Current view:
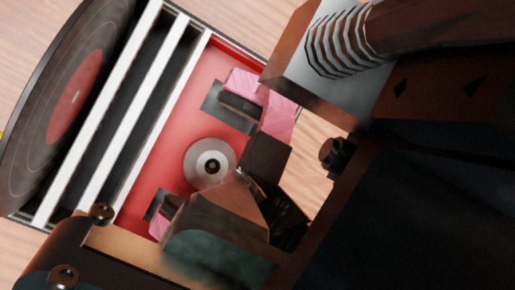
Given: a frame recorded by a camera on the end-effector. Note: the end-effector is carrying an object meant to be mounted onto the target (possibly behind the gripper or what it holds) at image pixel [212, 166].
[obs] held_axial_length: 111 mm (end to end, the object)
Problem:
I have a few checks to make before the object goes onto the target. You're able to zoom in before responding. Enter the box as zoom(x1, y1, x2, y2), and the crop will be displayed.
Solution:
zoom(130, 60, 340, 270)
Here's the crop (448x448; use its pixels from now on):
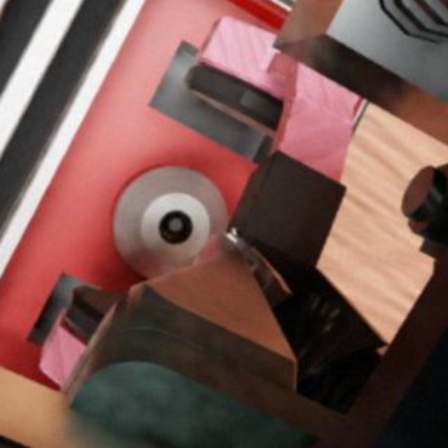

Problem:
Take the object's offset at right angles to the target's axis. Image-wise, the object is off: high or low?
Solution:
High

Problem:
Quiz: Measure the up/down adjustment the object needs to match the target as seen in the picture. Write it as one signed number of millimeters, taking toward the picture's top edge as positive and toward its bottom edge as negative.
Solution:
-6 mm

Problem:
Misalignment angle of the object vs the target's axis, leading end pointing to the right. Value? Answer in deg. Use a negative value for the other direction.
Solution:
6

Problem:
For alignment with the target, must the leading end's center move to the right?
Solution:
no

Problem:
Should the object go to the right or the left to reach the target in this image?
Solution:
The left

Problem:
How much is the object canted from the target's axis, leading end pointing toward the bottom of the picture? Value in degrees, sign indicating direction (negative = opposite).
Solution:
0
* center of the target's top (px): (175, 227)
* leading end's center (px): (190, 211)
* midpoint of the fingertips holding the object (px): (248, 280)
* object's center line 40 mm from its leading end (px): (207, 232)
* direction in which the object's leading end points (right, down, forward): [-0.20, -0.10, 0.97]
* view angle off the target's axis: 14 degrees

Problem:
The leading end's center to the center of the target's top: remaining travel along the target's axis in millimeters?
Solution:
Hard to tell when looking along the axis: about 0 to 26 mm. A side view would help.
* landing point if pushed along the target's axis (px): (185, 208)
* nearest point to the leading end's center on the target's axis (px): (180, 231)
